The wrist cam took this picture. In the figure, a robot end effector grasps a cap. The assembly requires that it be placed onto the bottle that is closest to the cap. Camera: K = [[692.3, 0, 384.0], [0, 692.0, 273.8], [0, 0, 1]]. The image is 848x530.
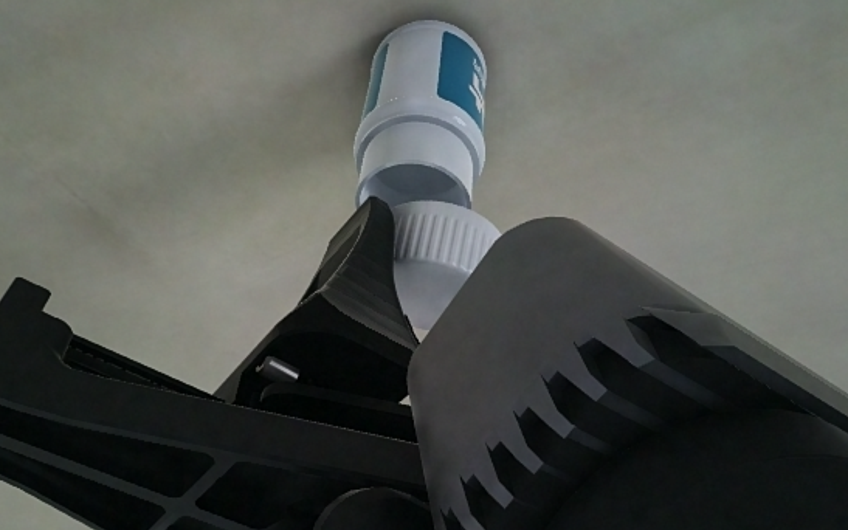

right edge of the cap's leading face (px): [505, 254]
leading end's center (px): [439, 242]
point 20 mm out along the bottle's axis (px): [406, 260]
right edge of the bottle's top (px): [471, 211]
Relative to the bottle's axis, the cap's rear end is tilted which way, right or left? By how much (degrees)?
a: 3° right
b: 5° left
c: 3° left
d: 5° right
b
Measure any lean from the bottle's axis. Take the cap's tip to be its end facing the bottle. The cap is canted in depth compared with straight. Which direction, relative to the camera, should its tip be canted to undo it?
Away from the camera
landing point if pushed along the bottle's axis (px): [439, 231]
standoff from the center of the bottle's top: 4.3 mm
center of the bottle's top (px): [412, 206]
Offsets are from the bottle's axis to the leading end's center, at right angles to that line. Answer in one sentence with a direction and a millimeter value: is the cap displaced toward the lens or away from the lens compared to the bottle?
It is displaced 8.2 mm away from the lens.
